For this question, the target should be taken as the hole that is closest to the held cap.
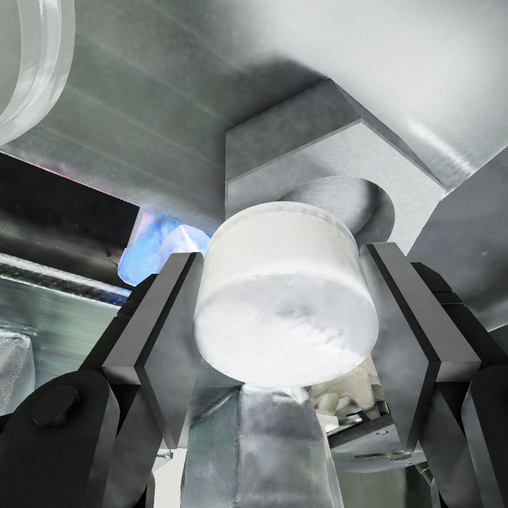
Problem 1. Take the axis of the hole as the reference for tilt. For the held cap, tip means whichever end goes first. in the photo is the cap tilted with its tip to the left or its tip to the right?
right
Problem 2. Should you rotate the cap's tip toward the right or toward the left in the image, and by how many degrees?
Toward the left, 4°
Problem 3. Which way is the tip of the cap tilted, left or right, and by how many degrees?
Right, 4 degrees
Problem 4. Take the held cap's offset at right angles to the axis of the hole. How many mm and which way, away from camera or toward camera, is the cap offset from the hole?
6.6 mm toward the camera.
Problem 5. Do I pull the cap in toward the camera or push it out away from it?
Push it out away from the camera, 6.6 mm.
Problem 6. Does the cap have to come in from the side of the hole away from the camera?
No
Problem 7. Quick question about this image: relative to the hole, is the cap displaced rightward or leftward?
It's displaced leftward.
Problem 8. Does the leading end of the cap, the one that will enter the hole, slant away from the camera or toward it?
away
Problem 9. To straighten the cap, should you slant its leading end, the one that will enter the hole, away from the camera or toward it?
toward
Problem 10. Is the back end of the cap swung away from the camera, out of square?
No
